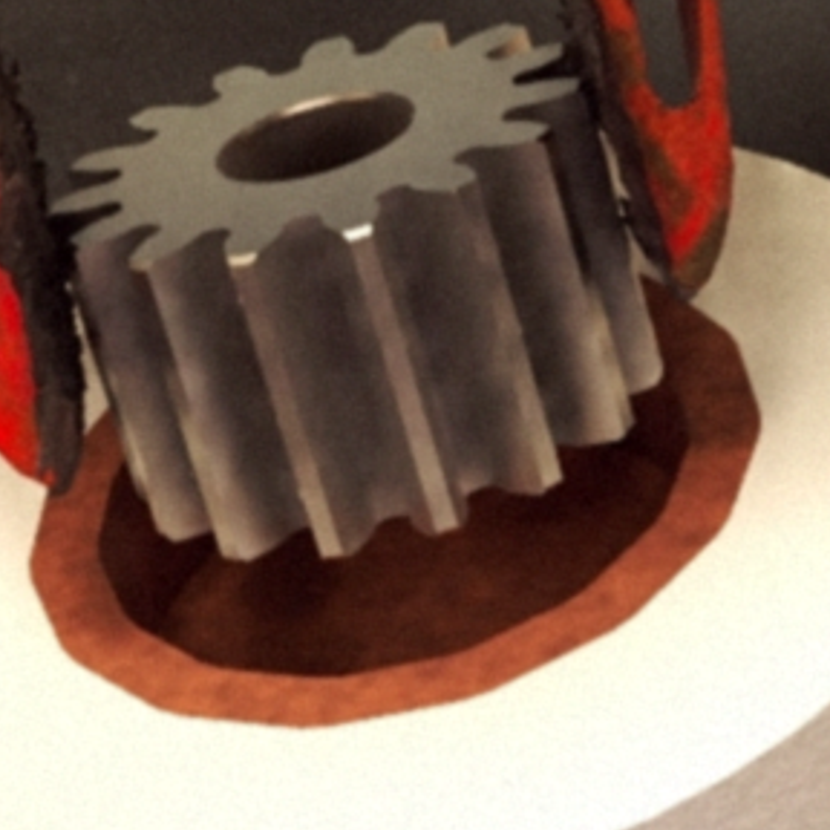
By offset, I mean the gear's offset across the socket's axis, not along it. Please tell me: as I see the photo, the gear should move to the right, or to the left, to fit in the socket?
To the left

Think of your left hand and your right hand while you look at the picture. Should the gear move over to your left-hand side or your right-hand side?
It should move over to the left-hand side.

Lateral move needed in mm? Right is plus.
-1.8 mm

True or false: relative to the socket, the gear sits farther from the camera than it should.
False

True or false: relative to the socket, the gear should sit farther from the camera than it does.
True

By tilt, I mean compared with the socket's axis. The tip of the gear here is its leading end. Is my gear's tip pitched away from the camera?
No.

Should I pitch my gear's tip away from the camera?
Yes.

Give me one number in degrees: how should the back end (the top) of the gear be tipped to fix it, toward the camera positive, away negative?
+11°
